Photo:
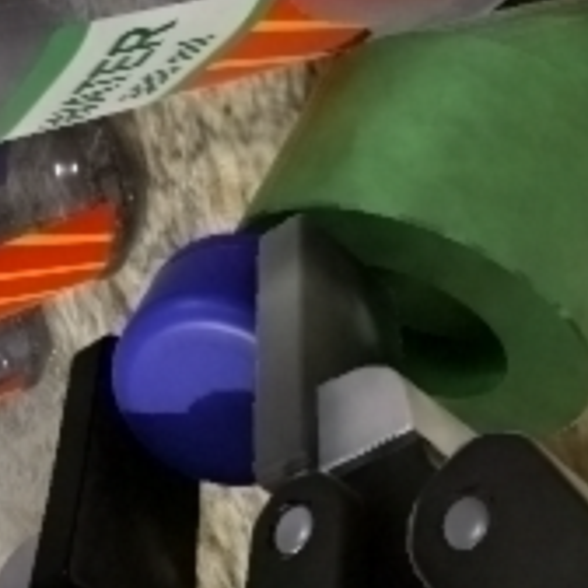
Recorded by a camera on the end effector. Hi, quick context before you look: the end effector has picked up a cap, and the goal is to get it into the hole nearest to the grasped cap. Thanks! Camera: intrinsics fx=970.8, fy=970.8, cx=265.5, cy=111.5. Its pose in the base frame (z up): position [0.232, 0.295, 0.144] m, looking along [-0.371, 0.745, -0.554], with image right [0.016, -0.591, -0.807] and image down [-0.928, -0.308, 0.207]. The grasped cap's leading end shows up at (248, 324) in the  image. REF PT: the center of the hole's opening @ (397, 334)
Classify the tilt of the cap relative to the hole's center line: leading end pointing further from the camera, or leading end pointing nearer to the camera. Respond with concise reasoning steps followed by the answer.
If it were straight, the cap would be seen about 64° from end-on
It's seen about 36° from end-on
Its back end leans 64 - 36 = 28° nearer to the camera, so its leading end points further from the camera
So: further
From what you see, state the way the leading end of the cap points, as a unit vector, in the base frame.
[0.00, 0.65, -0.76]
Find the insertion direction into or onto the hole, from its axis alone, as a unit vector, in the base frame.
[0.42, 0.42, -0.80]
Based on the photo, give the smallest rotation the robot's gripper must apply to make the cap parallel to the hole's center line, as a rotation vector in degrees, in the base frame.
[-12, -19, -16]
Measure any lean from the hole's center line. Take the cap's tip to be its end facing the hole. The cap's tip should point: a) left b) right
b
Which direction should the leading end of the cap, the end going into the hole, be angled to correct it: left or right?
right
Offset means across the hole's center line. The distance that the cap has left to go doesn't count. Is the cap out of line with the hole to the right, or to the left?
left
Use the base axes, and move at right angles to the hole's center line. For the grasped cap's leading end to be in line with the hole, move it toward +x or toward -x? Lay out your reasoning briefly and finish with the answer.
Move to the right ≈ 20.5 mm, along [-0.31, -0.77, -0.56]
Move further from the camera ≈ 0.6 mm, along [-0.85, 0.48, -0.19]
x: 20.5 × -0.31 + 0.6 × -0.85 = -6.9 mm
So: -x
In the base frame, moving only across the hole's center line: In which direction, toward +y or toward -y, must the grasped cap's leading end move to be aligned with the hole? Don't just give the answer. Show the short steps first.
Move to the right ≈ 20.5 mm, along [-0.31, -0.77, -0.56]
Move further from the camera ≈ 0.6 mm, along [-0.85, 0.48, -0.19]
y: 20.5 × -0.77 + 0.6 × 0.48 = -15.5 mm
So: -y
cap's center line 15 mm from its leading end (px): (221, 387)
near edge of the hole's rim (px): (428, 282)
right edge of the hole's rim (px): (501, 383)
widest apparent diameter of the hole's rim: 225 px
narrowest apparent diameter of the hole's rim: 108 px
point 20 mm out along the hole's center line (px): (350, 454)
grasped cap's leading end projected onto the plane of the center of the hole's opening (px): (274, 273)
